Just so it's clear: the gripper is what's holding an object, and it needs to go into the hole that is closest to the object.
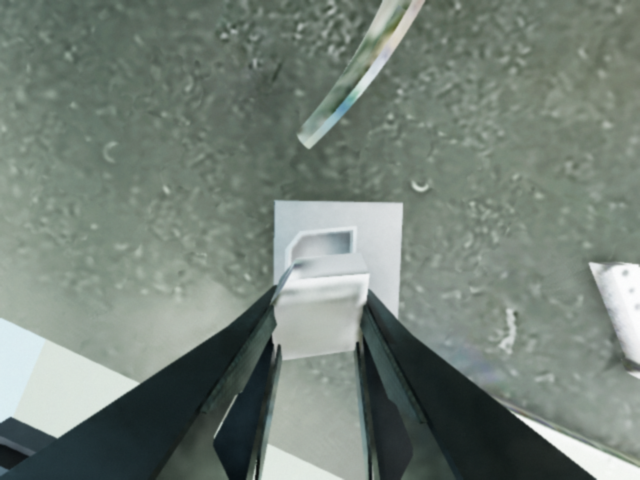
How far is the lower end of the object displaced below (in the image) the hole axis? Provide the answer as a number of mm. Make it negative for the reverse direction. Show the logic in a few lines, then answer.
Leading end at [318, 295], hole at [319, 267]
Gap along the axis ≈ 32.0 mm
Pushed straight in, it lands at [319, 277]
Its miss has a component of 10.0 px down in the image
Scale that way ≈ 1.77 px/mm
Offset = 10.0 / 1.77 = 5.6 mm
=> 5.6
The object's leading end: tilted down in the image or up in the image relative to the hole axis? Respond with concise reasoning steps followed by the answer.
Leading end at [318, 295]
20 mm back along its center line: [317, 325]
If it were straight, that would be at [318, 313]
The difference has a component of 12.2 px down in the image
At about 2.83 px/mm, that's 12.2 / 2.83 = 4.3 mm
Its tail end leans asin(4.3 / 20) = 12° that way, so its leading end points up in the image
=> Up
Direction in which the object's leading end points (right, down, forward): [0.02, -0.29, 0.96]
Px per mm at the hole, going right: 1.8
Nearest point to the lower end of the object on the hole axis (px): [319, 282]
